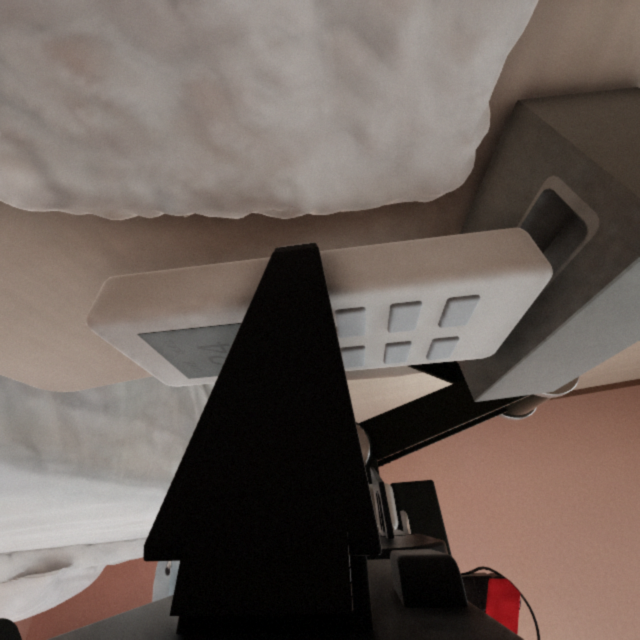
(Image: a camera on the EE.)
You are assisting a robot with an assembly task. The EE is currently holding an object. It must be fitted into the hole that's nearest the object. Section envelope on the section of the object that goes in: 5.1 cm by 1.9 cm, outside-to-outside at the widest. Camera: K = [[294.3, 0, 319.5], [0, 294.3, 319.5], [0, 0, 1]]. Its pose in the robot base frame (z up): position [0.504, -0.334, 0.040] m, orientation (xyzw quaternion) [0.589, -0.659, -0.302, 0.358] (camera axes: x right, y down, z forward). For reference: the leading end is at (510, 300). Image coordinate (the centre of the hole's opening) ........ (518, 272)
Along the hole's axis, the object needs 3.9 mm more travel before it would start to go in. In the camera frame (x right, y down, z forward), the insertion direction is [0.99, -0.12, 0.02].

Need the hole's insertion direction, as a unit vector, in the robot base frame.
[0.00, -1.00, 0.00]

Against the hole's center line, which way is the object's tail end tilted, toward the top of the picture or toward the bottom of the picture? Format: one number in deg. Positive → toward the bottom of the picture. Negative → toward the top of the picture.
-1

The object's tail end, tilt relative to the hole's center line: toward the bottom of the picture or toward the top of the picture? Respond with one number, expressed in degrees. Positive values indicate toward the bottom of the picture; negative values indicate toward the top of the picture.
-1

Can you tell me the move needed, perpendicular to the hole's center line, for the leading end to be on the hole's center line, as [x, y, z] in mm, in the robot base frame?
[5.3, 0.0, -7.6]

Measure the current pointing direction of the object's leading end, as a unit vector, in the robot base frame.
[0.07, -1.00, 0.07]

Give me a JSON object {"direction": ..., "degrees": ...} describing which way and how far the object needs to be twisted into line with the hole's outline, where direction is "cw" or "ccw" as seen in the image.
{"direction": "cw", "degrees": 2}

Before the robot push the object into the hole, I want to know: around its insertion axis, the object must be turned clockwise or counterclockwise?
Clockwise

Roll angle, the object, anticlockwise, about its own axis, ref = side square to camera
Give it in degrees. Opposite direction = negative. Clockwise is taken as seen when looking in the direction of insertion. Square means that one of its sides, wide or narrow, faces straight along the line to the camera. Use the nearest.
36

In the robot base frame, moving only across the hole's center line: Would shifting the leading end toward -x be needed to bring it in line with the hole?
no

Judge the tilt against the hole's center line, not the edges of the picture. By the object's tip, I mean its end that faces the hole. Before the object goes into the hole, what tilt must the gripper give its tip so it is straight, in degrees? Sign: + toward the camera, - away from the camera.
-5°

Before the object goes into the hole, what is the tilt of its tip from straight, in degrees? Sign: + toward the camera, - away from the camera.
+5°

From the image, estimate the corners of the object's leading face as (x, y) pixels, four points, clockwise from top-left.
(529, 227), (562, 271), (495, 356), (479, 318)

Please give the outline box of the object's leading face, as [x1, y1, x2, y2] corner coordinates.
[479, 227, 562, 356]

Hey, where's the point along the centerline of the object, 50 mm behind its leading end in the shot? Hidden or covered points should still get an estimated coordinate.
(364, 316)

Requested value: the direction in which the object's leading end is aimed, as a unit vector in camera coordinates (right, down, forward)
[0.99, -0.10, -0.07]

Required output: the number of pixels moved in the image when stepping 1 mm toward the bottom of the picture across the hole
2.9

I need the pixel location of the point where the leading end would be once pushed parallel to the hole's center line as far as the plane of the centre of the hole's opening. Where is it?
(521, 299)

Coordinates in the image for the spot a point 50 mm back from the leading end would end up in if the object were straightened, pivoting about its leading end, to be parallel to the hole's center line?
(366, 319)

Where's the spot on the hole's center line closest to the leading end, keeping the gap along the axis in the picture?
(507, 274)
